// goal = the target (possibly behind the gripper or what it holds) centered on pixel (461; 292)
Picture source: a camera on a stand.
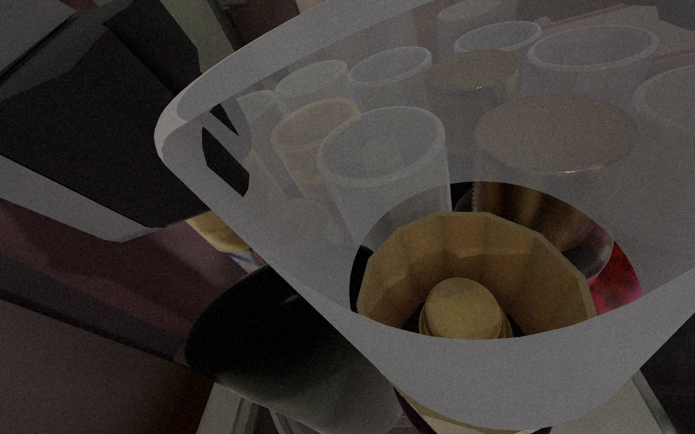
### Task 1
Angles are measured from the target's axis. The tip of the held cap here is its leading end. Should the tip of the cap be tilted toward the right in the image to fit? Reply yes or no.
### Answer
no
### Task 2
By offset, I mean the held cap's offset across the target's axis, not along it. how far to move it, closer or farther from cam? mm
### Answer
closer, 3.4 mm
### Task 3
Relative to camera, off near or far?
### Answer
Far
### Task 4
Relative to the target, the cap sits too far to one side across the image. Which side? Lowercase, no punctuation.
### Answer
right
